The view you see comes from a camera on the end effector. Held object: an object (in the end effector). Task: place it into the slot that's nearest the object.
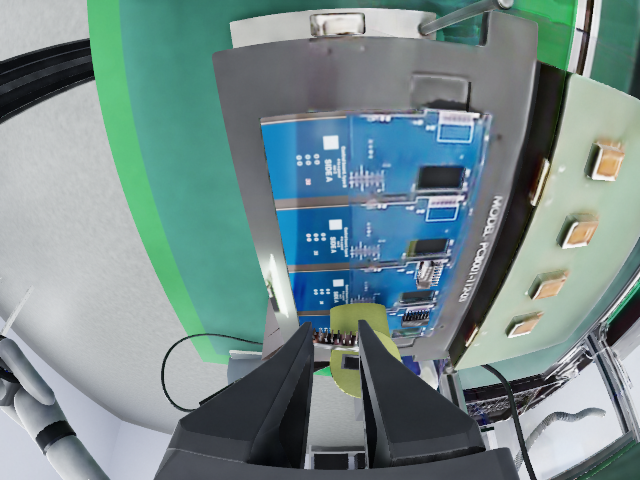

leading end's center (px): (336, 344)
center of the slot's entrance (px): (365, 363)
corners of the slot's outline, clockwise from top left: (345, 354), (387, 357), (386, 371), (344, 368)
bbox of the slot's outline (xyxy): [344, 354, 387, 371]
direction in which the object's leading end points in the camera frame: [0.09, 0.59, 0.80]
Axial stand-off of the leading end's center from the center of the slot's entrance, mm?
Can't tell exactly from nearly end-on: about 24 to 41 mm. A look from the side would help.
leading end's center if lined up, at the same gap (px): (371, 356)
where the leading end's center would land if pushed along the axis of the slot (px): (336, 352)
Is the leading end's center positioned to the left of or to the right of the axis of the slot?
left
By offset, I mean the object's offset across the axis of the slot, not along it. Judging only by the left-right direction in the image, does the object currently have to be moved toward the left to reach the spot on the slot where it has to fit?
No
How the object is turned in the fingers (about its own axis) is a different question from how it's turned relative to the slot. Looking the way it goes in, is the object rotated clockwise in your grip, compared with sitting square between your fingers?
Yes
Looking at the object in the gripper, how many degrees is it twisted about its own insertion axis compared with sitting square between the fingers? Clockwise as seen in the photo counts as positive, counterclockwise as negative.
7°
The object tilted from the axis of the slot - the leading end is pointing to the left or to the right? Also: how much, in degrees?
2 degrees right
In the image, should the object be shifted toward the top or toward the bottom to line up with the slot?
Toward the bottom
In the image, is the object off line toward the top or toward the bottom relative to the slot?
Toward the top
